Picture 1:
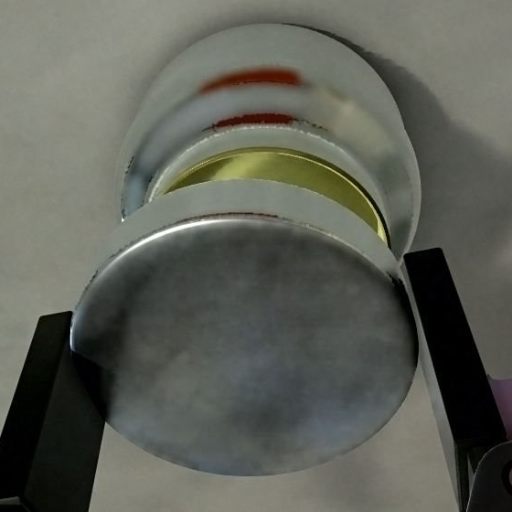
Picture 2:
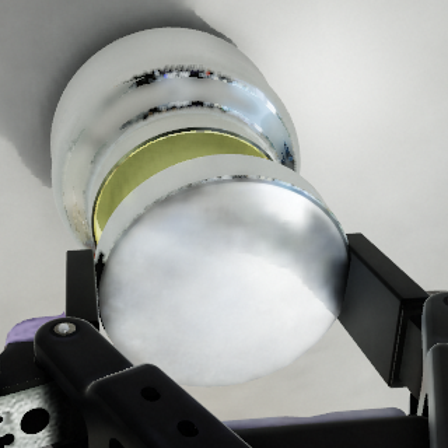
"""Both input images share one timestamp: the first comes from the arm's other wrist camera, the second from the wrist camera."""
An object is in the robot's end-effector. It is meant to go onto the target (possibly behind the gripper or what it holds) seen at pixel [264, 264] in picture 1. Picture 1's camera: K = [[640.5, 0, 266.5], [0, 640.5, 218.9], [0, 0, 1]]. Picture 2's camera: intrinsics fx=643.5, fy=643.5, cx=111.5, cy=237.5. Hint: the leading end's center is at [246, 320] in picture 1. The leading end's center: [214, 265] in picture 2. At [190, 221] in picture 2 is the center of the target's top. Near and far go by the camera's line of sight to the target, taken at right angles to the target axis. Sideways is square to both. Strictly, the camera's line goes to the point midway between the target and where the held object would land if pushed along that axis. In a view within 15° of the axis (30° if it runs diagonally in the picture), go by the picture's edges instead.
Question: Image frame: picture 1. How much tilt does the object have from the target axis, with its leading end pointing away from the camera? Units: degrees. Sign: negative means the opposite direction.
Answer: -1

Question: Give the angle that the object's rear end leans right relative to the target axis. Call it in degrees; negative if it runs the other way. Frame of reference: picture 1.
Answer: 0

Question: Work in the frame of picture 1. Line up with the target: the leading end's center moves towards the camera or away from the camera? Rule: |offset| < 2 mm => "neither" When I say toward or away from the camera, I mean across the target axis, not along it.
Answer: neither

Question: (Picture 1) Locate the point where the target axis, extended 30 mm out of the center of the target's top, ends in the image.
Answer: [261, 354]

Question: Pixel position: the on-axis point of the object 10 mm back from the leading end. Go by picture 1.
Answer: [244, 355]

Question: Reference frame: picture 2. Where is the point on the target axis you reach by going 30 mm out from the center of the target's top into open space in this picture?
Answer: [211, 282]

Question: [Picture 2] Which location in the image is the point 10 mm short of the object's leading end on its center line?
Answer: [223, 287]

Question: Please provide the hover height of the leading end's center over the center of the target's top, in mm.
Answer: 20.9 mm

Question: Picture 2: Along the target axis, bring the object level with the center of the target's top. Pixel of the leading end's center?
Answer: [200, 225]

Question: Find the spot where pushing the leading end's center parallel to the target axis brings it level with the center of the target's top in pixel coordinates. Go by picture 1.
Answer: [250, 262]
